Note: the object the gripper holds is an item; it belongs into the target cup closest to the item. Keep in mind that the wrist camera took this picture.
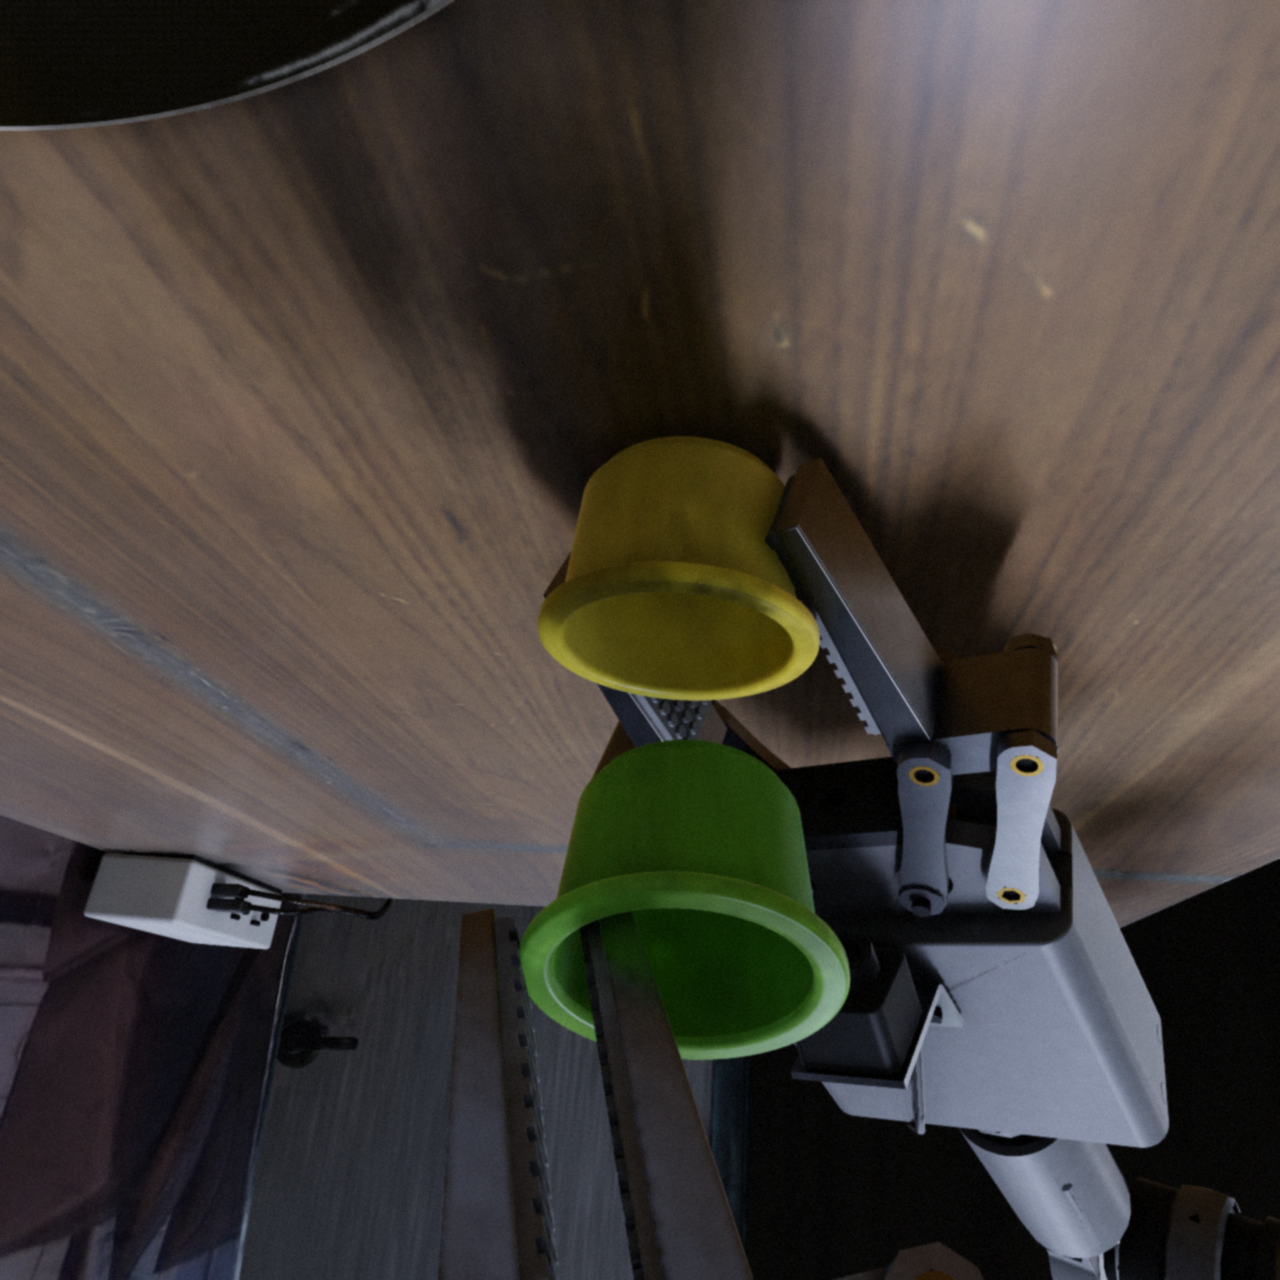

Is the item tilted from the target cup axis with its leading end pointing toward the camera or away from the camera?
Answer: Away
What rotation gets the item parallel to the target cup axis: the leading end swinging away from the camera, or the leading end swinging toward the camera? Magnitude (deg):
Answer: Toward, 24°
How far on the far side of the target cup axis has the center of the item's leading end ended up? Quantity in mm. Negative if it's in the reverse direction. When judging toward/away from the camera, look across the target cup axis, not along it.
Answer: -0.1
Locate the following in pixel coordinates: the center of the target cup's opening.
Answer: [676, 648]
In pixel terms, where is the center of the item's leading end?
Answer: [688, 807]
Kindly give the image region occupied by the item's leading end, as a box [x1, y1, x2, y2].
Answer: [588, 738, 790, 867]
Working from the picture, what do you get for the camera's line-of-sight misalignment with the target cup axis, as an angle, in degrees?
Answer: 65°
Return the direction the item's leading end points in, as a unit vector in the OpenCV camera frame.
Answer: [0.07, -0.65, 0.75]
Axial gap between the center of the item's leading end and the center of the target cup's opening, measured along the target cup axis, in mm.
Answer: 31.5 mm
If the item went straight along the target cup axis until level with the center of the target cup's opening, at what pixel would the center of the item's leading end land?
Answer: [696, 649]
